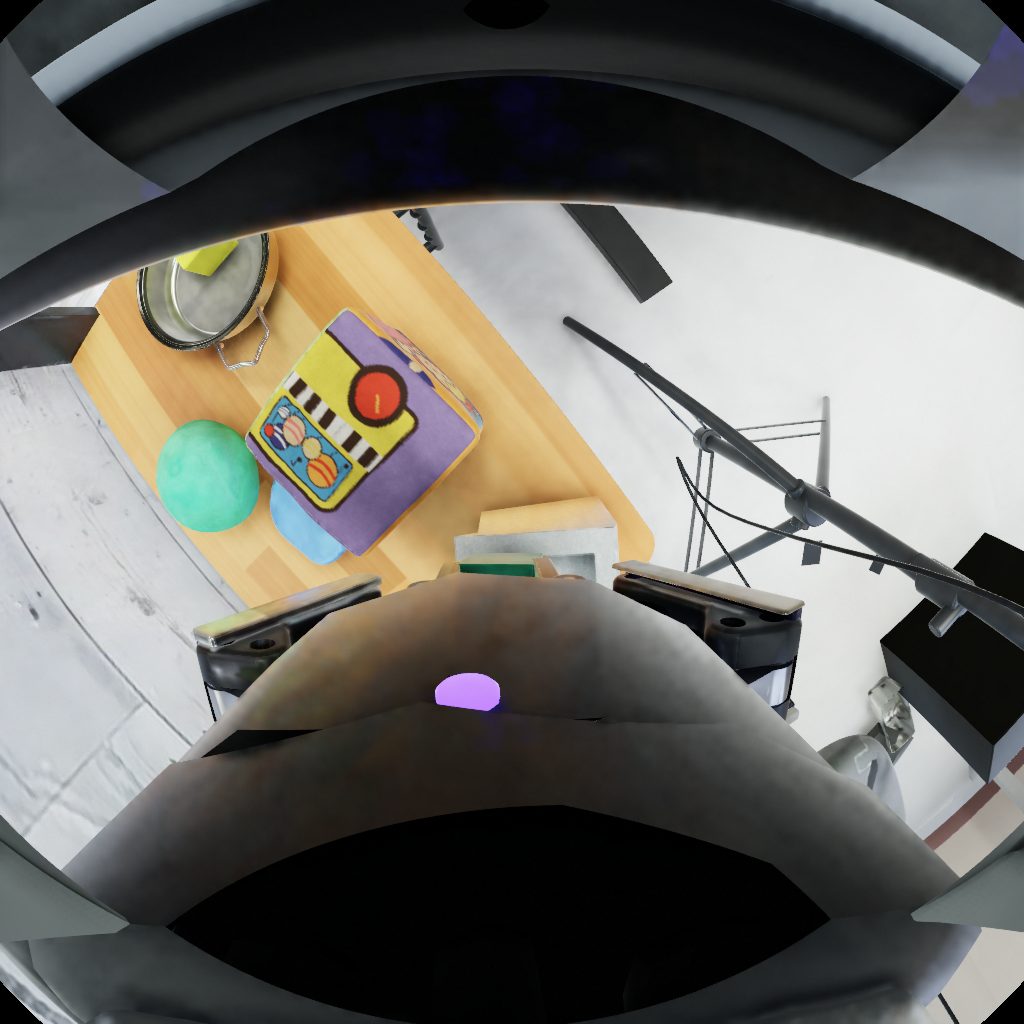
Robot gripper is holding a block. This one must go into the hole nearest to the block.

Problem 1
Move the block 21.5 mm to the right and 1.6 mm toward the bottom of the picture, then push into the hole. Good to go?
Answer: No. Tilt the block's back end 4° to the left and 3° toward the top of the picture, pivoting on its leading end. Twist it 3° anticlockwise, as seen from its back end. Then make that move, and slide it straight in.

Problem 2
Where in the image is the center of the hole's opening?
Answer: [560, 590]

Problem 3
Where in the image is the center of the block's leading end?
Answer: [509, 586]

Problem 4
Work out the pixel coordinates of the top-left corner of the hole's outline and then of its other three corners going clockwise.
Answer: [522, 556], [595, 552], [598, 623], [527, 625]

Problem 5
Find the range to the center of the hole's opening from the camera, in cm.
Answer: 20.5 cm

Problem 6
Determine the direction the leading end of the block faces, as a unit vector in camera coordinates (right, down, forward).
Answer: [0.17, -0.07, 0.98]

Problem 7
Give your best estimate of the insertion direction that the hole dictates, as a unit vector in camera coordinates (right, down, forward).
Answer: [0.24, -0.01, 0.97]

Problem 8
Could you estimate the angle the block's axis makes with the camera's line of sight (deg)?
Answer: 16

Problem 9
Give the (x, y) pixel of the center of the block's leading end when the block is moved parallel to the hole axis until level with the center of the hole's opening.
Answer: [511, 584]
